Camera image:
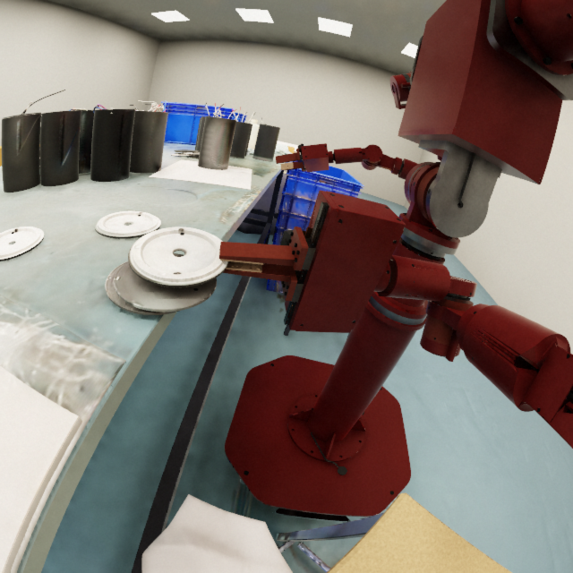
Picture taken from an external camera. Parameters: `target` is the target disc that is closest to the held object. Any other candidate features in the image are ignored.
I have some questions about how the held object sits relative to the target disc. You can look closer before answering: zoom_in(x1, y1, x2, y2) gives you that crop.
zoom_in(40, 160, 280, 400)
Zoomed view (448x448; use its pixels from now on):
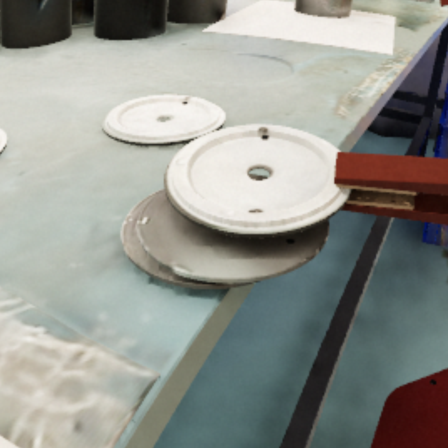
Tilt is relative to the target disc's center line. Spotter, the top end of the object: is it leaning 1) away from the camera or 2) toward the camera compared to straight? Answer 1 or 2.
2
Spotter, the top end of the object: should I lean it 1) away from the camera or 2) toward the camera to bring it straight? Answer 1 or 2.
1
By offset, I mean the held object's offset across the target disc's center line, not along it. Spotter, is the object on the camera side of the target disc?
No
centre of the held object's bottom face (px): (258, 175)
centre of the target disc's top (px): (233, 217)
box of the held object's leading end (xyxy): [164, 129, 352, 238]
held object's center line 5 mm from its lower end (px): (258, 167)
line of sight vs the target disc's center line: 58.6°
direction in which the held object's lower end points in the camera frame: [-0.23, 0.76, 0.60]
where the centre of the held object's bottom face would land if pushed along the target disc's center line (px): (257, 202)
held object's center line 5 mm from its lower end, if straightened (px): (259, 166)
